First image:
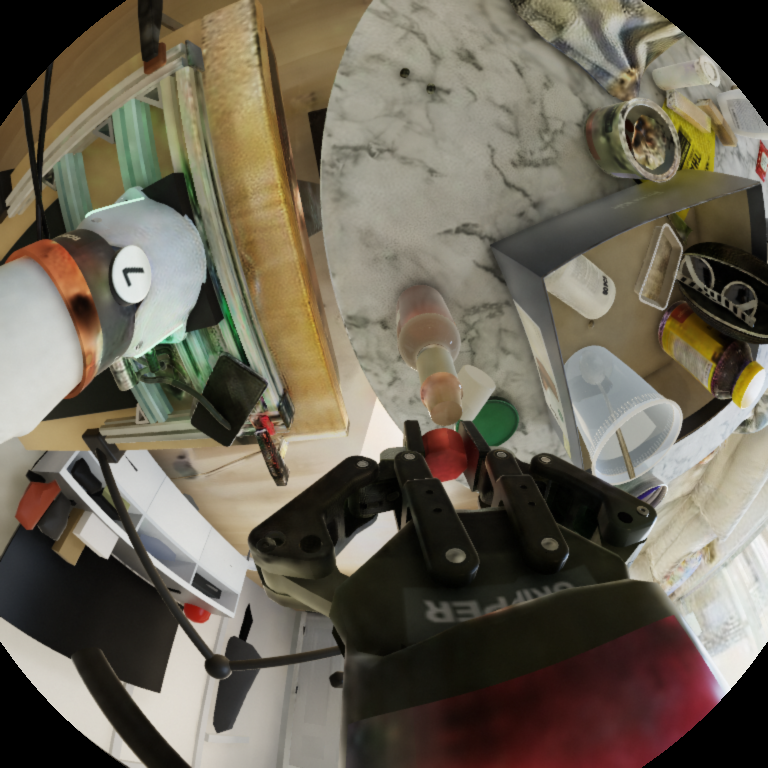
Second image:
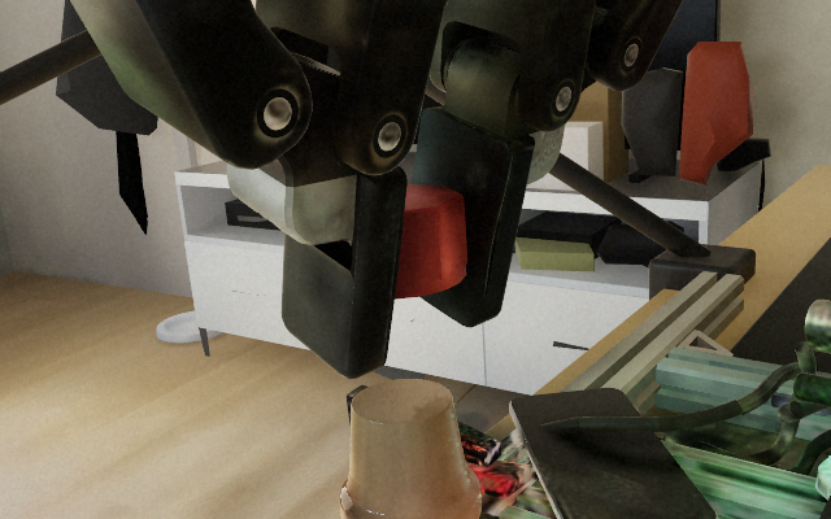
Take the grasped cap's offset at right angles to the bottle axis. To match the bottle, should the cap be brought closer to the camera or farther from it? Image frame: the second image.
Closer
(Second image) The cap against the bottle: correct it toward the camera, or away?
toward the camera
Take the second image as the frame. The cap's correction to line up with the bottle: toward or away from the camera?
Toward
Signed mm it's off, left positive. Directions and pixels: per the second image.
-1.2 mm
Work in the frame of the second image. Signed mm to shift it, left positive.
1.2 mm
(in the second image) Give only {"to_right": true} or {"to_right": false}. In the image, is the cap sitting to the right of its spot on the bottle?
{"to_right": true}
